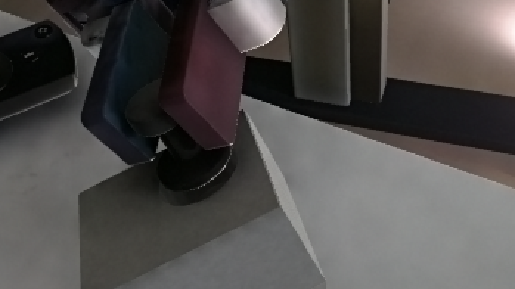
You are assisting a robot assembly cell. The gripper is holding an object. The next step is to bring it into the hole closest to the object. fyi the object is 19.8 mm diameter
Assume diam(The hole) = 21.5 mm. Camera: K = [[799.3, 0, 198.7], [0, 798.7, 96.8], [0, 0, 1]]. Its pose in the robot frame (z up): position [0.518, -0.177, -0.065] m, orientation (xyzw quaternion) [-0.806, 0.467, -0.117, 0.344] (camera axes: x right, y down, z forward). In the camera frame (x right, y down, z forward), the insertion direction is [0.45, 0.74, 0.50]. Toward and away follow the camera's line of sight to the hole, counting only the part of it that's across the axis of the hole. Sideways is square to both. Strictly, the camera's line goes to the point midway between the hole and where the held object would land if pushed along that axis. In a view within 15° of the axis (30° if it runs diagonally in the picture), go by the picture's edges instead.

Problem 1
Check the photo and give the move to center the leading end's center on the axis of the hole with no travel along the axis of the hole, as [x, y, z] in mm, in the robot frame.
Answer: [-1.6, -0.5, 0.2]

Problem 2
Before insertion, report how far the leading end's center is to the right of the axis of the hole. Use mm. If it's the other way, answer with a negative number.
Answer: +1

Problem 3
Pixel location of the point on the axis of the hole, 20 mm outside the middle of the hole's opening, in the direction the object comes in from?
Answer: (159, 113)

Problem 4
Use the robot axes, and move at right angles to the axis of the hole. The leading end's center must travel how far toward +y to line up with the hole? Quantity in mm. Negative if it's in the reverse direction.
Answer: 0

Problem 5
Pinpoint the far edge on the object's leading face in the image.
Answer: (184, 144)

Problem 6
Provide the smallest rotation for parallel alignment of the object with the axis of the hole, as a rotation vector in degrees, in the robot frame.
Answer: [0, 1, 0]

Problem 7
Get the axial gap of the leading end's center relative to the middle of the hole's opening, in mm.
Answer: 2 mm

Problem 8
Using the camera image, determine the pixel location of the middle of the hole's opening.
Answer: (197, 172)

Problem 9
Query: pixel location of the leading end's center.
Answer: (196, 163)

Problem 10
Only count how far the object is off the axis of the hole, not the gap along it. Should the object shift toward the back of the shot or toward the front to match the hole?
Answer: Toward the front

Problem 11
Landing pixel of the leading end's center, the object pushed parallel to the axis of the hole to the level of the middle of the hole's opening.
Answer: (199, 167)

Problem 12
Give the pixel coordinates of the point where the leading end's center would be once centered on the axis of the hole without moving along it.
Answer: (194, 168)

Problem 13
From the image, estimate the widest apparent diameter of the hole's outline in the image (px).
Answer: 89 px

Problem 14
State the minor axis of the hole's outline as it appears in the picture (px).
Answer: 50 px

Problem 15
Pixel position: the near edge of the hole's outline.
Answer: (212, 195)

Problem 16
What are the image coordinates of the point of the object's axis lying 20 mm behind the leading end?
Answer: (157, 104)
